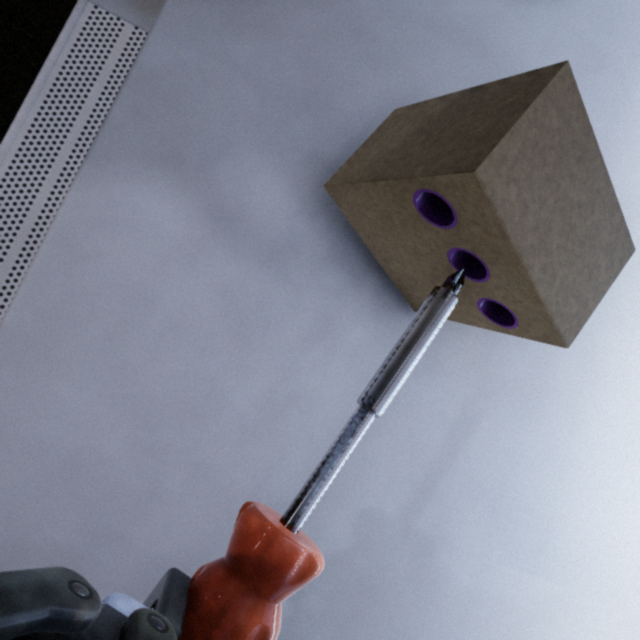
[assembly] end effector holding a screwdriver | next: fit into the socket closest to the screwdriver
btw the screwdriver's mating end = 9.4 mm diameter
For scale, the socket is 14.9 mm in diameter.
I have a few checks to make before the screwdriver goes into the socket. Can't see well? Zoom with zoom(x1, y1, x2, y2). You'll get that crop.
zoom(400, 210, 530, 340)
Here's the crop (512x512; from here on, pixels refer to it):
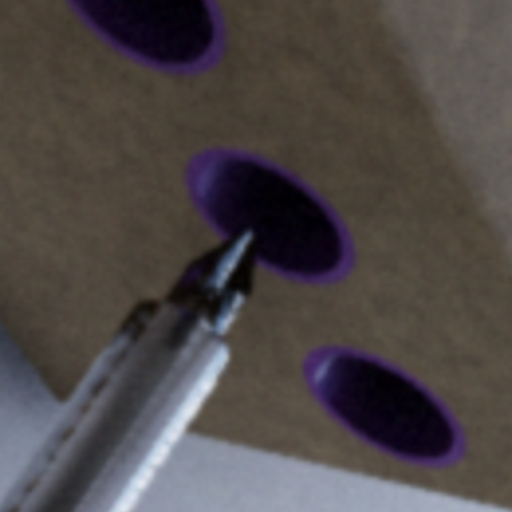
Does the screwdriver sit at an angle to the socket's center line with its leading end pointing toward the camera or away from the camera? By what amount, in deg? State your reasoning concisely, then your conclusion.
If it were straight, the screwdriver would be seen about 62° from end-on
It's seen about 64° from end-on
Its rear end leans 64 - 62 = 2° away from the camera, so its leading end points toward the camera
Final answer: 2° toward
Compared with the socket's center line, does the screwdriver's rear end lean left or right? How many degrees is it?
4° right
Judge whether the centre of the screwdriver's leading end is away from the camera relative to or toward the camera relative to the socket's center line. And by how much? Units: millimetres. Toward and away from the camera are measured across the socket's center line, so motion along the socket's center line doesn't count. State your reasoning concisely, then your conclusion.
Leading end at (250, 233), socket at (268, 217)
Gap along the axis ≈ 5.3 mm
Pushed straight in, it lands at (284, 190)
Its miss has a component of 31.2 px toward the camera
Scale that way ≈ 5.69 px/mm
Offset = 31.2 / 5.69 = 5.5 mm
Final answer: 5.5 mm toward
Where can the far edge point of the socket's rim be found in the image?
(244, 248)
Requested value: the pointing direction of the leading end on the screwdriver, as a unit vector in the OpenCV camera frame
[0.58, -0.79, 0.21]
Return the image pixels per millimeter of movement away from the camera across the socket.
5.5
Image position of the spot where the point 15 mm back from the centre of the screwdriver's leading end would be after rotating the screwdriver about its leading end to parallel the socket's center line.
(151, 357)
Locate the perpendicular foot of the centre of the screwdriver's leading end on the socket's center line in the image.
(235, 259)
